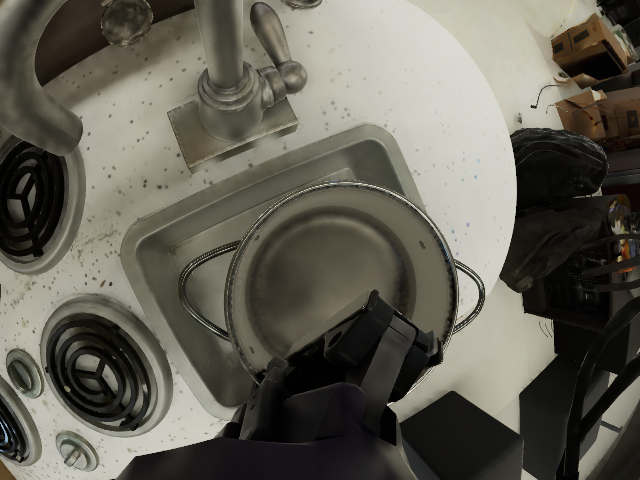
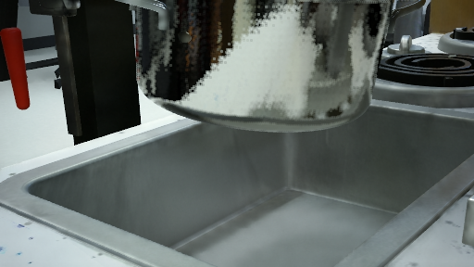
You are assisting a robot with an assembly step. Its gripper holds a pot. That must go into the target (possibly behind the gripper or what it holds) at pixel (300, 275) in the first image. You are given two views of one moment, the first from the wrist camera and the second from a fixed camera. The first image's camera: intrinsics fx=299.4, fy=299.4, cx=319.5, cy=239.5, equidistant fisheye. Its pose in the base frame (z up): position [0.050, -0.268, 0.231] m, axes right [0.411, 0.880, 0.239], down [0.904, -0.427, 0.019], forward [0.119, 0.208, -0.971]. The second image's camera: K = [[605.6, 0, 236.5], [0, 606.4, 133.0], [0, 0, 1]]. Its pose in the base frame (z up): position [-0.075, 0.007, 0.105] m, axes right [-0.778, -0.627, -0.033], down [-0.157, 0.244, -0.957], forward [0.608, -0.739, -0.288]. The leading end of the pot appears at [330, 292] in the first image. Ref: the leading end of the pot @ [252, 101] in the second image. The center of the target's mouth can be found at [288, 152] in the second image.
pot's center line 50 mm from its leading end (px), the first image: [347, 302]
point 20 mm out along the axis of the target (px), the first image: [305, 279]
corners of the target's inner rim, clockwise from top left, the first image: [130, 245], [379, 134], [443, 294], [224, 412]
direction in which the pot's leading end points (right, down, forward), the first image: [-0.14, 0.07, 0.99]
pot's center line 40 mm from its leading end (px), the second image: [260, 23]
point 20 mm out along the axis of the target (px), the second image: [288, 115]
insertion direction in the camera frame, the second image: [0.03, 0.96, 0.29]
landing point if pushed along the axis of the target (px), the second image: [253, 153]
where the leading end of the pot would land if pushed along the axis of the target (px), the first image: [321, 285]
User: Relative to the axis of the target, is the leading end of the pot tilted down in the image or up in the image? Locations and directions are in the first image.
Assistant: down
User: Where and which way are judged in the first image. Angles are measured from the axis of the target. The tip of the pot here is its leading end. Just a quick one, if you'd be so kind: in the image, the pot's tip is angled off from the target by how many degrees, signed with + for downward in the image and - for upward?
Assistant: +5°
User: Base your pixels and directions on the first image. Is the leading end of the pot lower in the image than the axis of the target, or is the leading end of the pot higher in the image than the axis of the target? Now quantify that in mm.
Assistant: lower, 9 mm
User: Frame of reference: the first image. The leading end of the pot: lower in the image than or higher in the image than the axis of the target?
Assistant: lower
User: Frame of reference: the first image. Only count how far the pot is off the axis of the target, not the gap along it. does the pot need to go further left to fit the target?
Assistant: yes
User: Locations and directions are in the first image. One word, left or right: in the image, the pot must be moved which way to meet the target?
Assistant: left
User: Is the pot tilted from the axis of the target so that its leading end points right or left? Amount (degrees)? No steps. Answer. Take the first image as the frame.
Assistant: right, 5 deg
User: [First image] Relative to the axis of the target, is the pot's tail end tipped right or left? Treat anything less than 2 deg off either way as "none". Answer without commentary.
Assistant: left
